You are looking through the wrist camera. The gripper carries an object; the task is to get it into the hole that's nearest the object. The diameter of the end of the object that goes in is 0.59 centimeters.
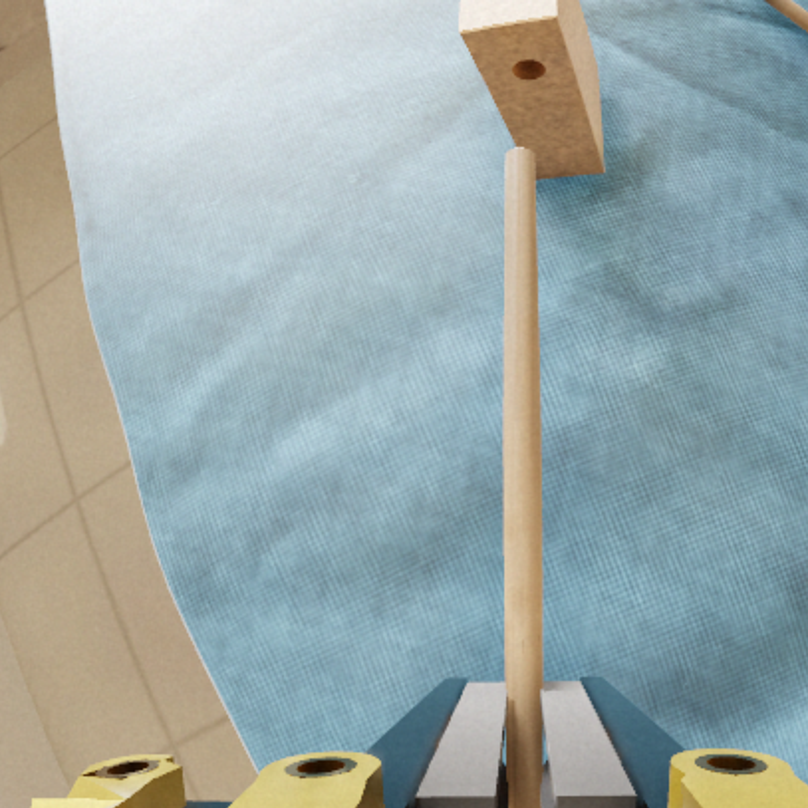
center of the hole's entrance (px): (528, 70)
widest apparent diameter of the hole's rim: 33 px
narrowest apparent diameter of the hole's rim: 20 px
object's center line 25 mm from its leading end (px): (521, 269)
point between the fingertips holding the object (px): (524, 737)
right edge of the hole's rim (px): (545, 70)
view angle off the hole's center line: 45.2°
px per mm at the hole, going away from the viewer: 3.0
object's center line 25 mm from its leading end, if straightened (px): (520, 262)
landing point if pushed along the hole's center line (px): (519, 51)
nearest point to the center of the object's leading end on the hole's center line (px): (529, 171)

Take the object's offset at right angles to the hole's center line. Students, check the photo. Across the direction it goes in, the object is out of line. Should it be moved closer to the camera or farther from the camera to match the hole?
Farther

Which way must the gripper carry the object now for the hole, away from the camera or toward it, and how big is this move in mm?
Away from the camera, 6.1 mm.

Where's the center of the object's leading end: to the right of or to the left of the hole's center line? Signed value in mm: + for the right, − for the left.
-1.7

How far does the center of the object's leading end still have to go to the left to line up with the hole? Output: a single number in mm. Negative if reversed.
-1.7

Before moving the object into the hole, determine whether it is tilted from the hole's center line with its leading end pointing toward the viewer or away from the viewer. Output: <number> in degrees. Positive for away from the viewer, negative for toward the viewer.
-6.8

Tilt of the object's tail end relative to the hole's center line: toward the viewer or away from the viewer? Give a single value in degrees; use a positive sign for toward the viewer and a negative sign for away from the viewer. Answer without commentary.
-6.8
